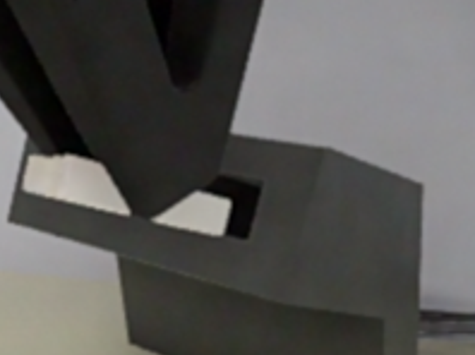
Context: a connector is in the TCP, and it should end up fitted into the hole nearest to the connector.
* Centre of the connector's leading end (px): (204, 214)
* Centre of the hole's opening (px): (223, 204)
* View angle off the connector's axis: 37°
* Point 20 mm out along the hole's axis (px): (142, 182)
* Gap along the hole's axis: 16 mm
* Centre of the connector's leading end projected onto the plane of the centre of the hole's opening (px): (268, 230)
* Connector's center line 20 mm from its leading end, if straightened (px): (108, 190)
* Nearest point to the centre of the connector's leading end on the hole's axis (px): (158, 186)

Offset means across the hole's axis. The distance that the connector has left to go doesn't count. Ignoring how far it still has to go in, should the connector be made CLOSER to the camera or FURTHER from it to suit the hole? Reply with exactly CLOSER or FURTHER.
FURTHER

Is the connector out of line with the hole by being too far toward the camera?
Yes

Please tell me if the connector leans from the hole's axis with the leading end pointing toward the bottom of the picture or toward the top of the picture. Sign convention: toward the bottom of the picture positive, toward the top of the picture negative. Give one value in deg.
0
